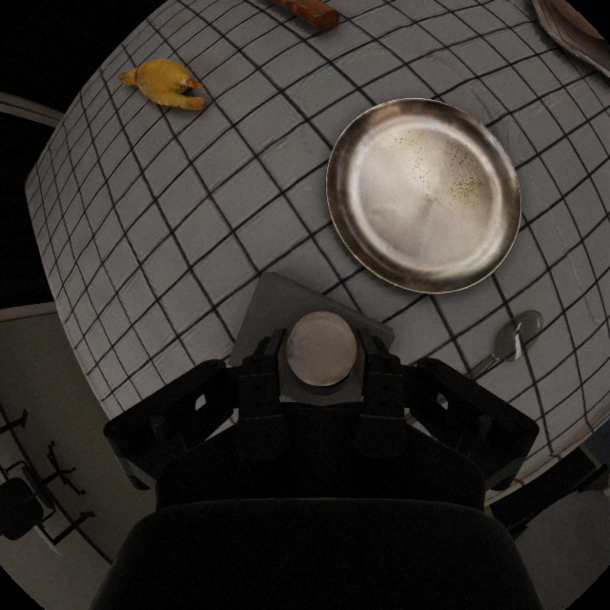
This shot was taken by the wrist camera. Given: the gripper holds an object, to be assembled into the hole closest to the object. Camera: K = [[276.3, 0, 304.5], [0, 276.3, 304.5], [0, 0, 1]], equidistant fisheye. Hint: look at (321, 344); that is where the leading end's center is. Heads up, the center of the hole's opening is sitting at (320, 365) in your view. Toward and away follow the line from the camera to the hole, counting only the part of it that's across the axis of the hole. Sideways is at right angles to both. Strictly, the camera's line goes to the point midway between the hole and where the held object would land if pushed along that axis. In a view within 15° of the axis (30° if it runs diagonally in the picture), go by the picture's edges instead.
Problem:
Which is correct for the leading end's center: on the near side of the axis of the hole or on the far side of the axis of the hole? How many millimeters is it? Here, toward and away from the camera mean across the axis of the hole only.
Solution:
16 mm to the near side
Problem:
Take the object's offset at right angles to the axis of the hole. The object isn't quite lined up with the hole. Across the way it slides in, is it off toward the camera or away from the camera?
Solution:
toward
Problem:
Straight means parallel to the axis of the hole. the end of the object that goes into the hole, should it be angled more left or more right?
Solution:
right
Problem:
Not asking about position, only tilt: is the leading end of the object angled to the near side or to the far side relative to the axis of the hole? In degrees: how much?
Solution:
5° to the far side
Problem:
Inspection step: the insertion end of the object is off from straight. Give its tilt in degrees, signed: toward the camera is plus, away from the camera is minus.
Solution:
-5°
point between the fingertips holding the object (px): (321, 348)
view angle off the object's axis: 15°
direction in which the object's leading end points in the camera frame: [0.06, -0.12, 0.99]
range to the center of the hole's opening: 17.6 cm
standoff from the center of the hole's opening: 8 mm
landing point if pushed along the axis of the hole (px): (323, 340)
